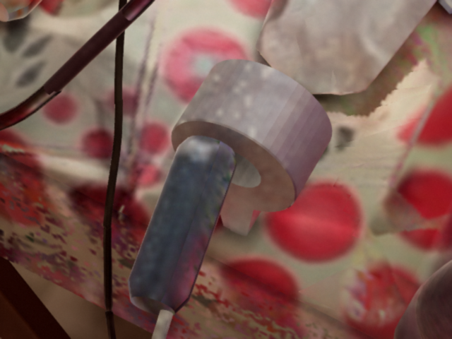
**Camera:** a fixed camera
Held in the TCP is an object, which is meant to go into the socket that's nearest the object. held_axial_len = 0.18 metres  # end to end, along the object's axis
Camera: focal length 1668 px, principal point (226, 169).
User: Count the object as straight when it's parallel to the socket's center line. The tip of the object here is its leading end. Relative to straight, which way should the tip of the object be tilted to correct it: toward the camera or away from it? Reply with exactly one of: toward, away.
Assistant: away
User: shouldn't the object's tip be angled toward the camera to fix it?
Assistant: no
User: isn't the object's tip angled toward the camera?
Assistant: yes
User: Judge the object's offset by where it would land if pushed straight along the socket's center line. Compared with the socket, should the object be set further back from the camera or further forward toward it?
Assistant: Further back
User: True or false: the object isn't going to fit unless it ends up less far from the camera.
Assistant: False
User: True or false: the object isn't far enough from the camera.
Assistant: True
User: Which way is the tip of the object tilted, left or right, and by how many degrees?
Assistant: Left, 12.1 degrees
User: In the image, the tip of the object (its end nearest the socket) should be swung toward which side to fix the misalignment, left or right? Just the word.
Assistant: right
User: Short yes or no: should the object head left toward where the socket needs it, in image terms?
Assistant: No
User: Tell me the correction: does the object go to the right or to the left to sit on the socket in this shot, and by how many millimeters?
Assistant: To the right, 11 millimeters
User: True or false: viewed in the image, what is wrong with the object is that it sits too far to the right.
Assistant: False
